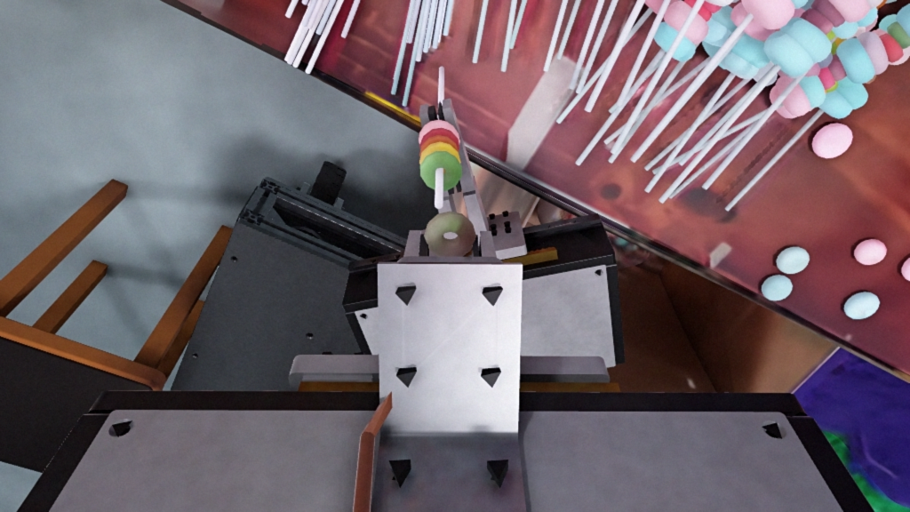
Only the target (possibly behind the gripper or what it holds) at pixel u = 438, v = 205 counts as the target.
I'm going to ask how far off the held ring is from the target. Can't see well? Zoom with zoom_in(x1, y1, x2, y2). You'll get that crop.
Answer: zoom_in(400, 170, 500, 270)
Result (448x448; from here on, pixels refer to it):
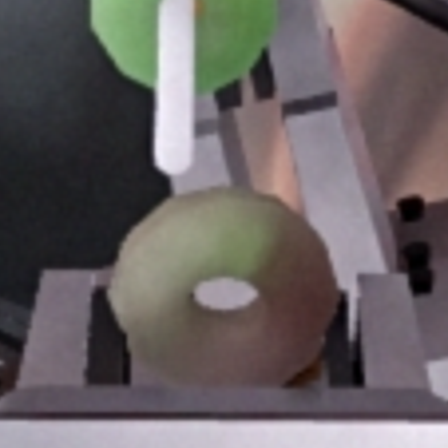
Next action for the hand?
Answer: Move the held ring 4.6 mm left. Then push it straight on.
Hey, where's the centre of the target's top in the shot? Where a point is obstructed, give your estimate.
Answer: (172, 160)
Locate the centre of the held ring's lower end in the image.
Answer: (224, 268)
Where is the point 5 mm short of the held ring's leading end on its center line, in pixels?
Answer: (224, 301)
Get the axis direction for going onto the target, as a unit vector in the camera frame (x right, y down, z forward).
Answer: [0.00, -0.56, 0.83]
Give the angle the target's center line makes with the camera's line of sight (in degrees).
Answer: 29
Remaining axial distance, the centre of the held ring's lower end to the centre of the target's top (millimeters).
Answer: 17.3 mm
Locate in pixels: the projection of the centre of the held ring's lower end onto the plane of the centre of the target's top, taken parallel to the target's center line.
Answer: (226, 164)
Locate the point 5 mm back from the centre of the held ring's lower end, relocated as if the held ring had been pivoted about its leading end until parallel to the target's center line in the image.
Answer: (224, 301)
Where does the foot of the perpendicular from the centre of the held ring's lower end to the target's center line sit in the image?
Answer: (167, 264)
